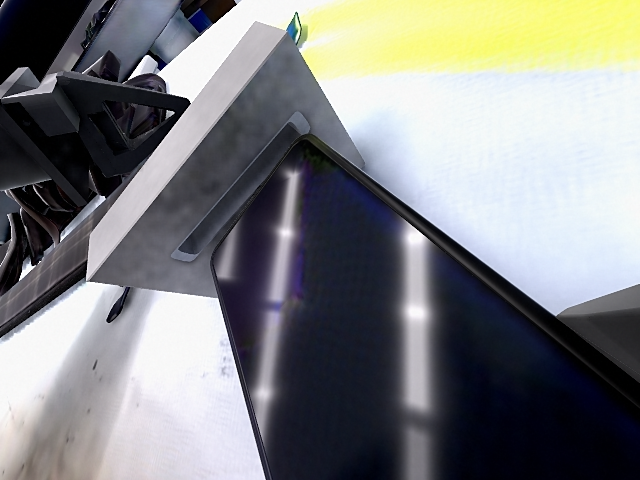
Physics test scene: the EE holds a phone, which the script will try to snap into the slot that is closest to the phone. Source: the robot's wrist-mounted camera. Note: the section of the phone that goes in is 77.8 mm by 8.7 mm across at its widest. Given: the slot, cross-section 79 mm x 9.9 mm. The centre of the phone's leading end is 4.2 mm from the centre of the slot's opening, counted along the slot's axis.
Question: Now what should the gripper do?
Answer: Swing the phone's rear end 3.4° to the far side, pivoting on its leading end. Turn it 5.9° clockwise, as seen from its rear end. Move the phone 6 mm left and 5 mm to the near side. Then push it straight in.
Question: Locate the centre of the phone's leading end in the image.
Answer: (257, 200)
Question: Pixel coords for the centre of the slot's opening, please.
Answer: (238, 194)
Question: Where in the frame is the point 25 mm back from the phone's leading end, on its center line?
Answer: (276, 233)
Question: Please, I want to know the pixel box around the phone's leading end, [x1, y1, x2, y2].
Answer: [210, 133, 309, 255]
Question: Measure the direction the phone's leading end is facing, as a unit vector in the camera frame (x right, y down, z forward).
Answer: [-0.47, -0.63, 0.62]
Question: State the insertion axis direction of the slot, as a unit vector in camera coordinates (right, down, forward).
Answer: [-0.51, -0.65, 0.57]
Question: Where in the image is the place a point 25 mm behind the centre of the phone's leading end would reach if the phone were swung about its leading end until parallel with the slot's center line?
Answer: (279, 234)
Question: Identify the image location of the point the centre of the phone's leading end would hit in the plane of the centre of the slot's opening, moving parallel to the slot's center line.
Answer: (254, 196)
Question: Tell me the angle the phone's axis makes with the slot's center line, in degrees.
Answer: 3.7
